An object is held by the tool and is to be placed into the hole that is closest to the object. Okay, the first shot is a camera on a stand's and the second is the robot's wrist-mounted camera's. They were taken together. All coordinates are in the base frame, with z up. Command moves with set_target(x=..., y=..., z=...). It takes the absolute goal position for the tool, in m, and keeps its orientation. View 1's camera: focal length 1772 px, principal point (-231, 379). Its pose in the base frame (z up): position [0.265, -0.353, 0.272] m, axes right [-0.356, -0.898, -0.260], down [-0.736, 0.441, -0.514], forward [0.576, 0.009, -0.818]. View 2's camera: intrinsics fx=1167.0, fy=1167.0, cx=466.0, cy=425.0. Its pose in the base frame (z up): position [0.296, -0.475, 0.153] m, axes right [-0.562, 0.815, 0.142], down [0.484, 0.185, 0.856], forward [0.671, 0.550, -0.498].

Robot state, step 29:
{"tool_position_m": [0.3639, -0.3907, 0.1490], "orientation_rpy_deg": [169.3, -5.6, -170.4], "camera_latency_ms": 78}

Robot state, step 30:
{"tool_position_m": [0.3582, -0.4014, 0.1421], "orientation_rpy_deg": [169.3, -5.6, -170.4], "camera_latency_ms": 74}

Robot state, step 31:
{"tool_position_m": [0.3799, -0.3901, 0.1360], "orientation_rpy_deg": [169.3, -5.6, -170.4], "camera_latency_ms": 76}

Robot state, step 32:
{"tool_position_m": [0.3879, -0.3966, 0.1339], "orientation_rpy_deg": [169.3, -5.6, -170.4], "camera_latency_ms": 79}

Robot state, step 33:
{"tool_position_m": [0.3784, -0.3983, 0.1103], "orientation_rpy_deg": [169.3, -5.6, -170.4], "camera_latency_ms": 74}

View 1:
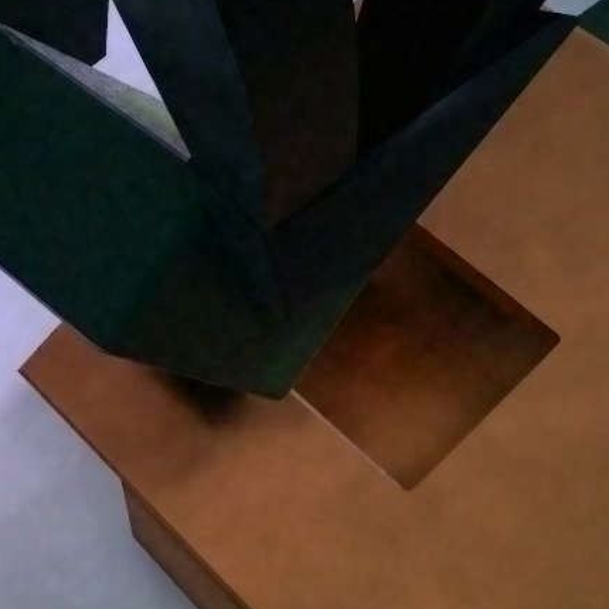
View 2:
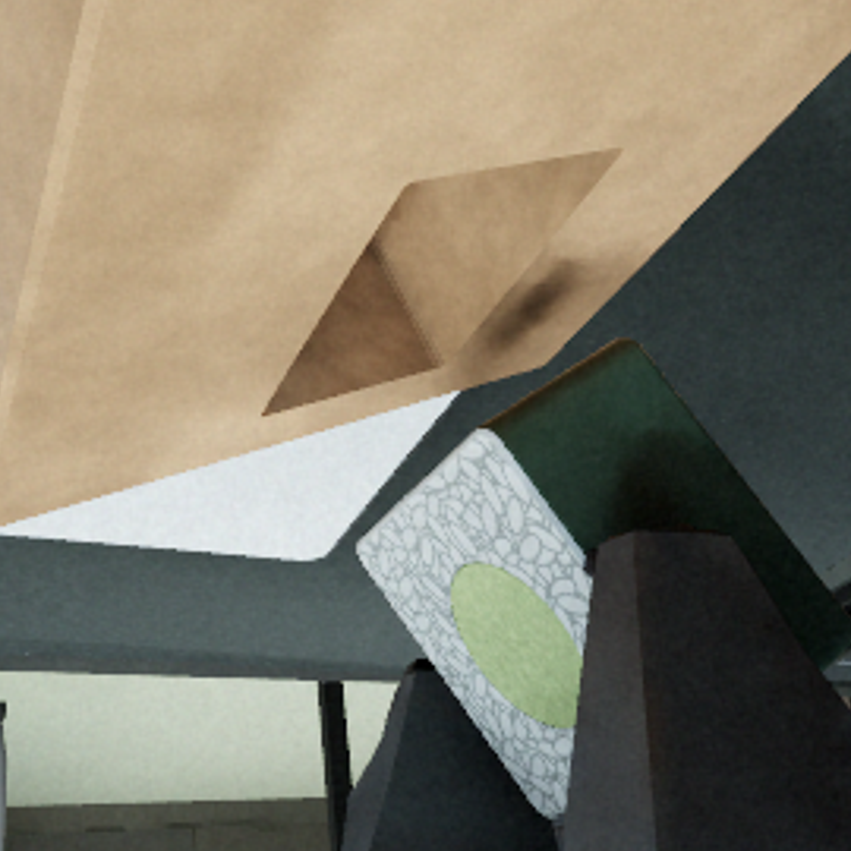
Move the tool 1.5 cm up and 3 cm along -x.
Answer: set_target(x=0.3484, y=-0.3983, z=0.1253)
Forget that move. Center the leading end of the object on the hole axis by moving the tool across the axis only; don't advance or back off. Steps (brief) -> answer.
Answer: Now at [0.3784, -0.3983, 0.1103]
Move by [-0.0096, -0.0060, 0.0025]
x: 0.3784 - 0.0096 = 0.3688
y: -0.3983 - 0.0060 = -0.4043
z: 0.1103 + 0.0025 = 0.1128
Answer: set_target(x=0.3688, y=-0.4043, z=0.1128)
